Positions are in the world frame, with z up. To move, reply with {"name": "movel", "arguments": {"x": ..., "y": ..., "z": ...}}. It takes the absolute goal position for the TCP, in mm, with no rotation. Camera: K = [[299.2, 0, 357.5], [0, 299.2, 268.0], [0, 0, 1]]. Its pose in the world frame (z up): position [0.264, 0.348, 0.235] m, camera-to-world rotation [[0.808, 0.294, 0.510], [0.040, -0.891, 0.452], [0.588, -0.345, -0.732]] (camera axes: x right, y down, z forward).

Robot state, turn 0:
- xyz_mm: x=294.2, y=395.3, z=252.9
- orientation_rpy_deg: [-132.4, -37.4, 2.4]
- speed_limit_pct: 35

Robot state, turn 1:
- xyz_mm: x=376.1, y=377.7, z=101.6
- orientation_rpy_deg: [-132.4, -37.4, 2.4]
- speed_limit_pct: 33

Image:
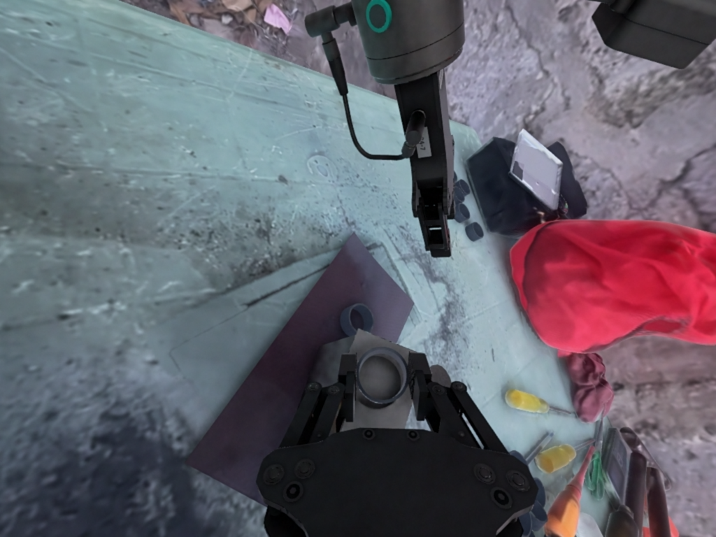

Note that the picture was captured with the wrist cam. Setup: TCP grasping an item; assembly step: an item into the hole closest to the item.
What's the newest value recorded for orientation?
[-132.4, -37.4, 2.4]
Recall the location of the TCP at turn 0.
x=294.2, y=395.3, z=252.9
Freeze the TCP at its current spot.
{"name": "movel", "arguments": {"x": 376.1, "y": 377.7, "z": 101.6}}
